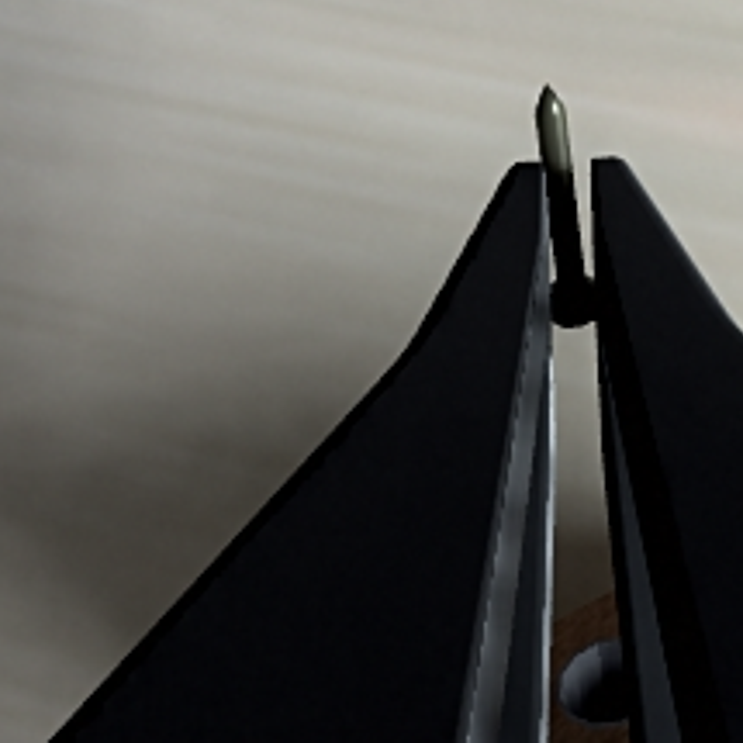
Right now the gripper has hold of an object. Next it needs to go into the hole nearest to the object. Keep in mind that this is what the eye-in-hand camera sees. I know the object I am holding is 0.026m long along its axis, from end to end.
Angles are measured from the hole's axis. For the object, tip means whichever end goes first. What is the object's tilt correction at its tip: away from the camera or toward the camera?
The tip needs 18° toward the camera.
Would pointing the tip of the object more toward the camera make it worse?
No
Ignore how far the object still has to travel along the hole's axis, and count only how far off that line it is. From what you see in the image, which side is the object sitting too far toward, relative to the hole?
The right
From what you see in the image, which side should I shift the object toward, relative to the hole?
The left
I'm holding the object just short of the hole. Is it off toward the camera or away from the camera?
It's off away from the camera.
